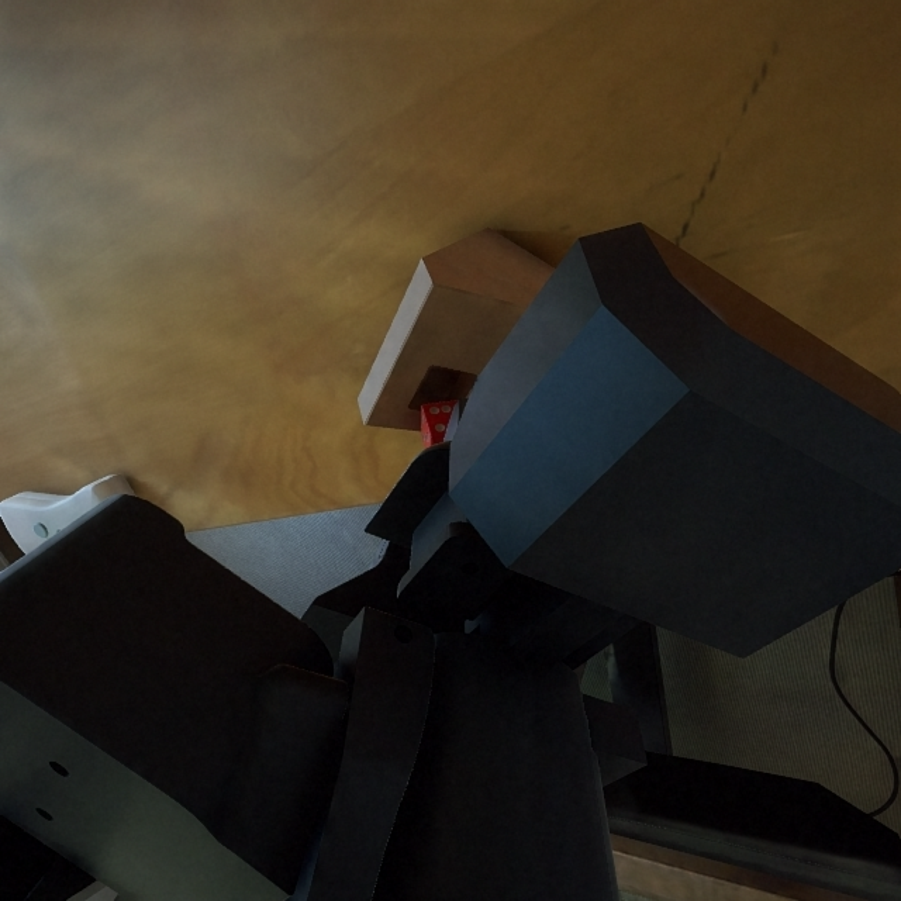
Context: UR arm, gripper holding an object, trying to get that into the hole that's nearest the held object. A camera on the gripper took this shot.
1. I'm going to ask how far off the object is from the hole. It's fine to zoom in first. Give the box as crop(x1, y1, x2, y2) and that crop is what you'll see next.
crop(360, 320, 510, 470)
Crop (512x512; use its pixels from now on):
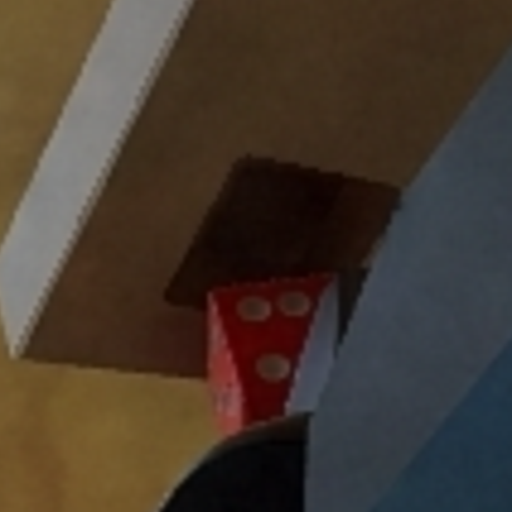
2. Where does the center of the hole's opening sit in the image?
(283, 246)
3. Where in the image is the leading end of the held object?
(283, 333)
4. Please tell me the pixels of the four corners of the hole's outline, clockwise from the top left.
(239, 154), (411, 184), (322, 328), (156, 306)
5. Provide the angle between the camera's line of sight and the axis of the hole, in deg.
47
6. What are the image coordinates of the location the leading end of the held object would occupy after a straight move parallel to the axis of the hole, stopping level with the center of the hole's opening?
(277, 318)
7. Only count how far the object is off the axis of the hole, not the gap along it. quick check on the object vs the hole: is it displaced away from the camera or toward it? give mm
away from the camera, 9.3 mm
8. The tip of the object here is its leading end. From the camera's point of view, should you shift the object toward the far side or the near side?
The near side
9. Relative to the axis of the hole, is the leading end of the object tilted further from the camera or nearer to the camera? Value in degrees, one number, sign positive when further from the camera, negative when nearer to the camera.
2
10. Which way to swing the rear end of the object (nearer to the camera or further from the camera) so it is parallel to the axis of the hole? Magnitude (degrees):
2° further
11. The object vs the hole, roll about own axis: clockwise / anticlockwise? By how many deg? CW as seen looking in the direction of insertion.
24° anticlockwise
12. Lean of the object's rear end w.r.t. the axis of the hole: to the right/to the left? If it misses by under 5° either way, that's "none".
none
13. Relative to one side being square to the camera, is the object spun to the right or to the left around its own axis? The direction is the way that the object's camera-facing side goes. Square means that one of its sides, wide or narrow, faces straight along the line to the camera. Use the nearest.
right
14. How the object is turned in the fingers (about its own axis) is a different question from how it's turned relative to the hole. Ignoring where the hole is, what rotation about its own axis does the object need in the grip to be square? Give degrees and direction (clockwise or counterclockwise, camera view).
29° clockwise
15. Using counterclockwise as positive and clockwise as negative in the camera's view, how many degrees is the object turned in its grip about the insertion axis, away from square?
+29°
